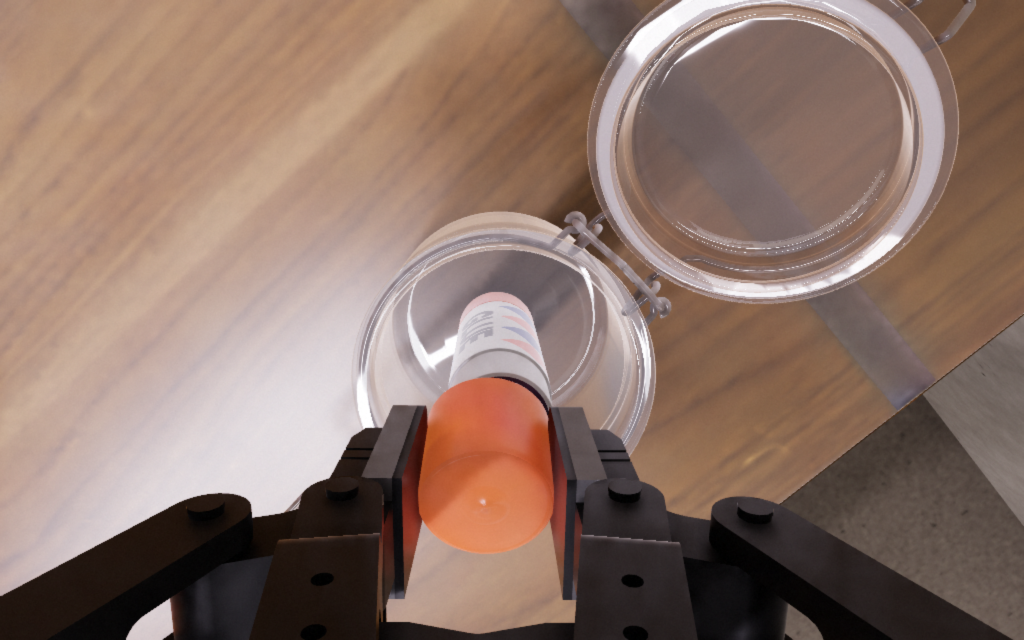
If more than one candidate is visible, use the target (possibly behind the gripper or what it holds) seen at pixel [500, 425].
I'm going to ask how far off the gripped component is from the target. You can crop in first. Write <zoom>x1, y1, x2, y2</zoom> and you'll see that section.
<zoom>390, 300, 640, 550</zoom>
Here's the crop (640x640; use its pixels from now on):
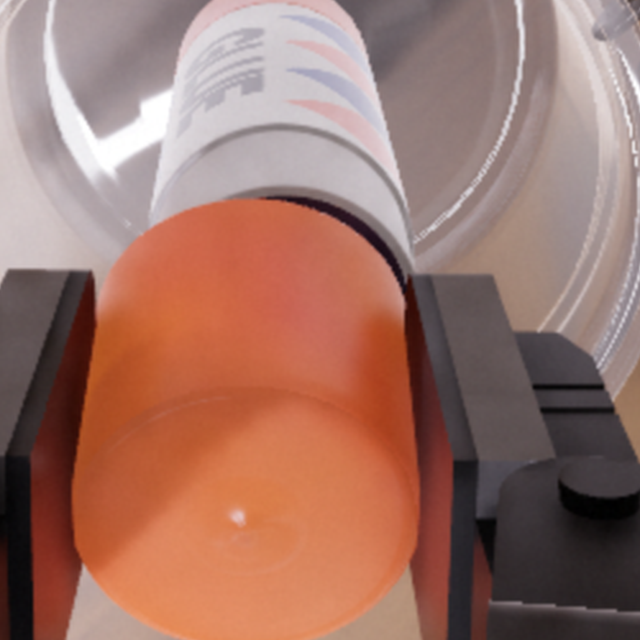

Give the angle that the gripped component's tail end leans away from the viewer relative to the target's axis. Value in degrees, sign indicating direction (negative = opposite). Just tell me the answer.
15

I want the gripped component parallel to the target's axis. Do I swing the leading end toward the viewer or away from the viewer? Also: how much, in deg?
Away, 15 degrees
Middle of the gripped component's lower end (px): (251, 330)
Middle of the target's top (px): (282, 320)
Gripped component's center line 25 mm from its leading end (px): (245, 528)
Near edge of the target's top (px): (280, 184)
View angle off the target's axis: 21 degrees
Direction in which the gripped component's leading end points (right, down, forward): [-0.01, -0.46, 0.89]
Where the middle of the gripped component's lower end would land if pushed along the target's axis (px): (251, 315)
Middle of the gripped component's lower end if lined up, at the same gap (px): (282, 335)
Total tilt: 15 degrees
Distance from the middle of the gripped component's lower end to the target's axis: 2.8 mm
